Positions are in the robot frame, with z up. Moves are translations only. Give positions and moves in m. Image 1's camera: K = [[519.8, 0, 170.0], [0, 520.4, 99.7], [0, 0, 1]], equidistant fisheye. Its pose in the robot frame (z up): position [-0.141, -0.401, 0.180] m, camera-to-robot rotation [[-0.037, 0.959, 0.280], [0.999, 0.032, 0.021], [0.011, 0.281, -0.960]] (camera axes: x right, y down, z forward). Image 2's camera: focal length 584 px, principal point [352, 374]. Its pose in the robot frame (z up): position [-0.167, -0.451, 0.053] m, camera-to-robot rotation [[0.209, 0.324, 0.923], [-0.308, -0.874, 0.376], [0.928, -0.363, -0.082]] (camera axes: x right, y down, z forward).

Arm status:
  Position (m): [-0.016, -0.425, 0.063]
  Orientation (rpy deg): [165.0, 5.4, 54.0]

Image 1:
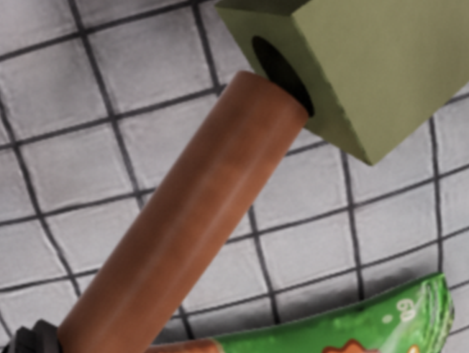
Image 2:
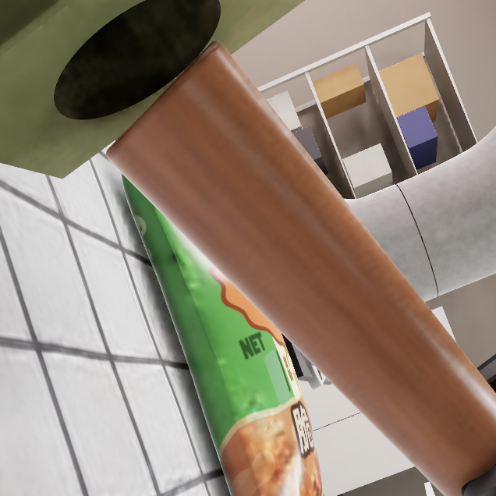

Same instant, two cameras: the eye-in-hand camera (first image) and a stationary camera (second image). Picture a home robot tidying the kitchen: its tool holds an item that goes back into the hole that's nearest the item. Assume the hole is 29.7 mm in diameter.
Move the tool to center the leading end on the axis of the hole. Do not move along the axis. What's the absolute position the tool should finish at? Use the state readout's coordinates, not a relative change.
[-0.019, -0.426, 0.064]
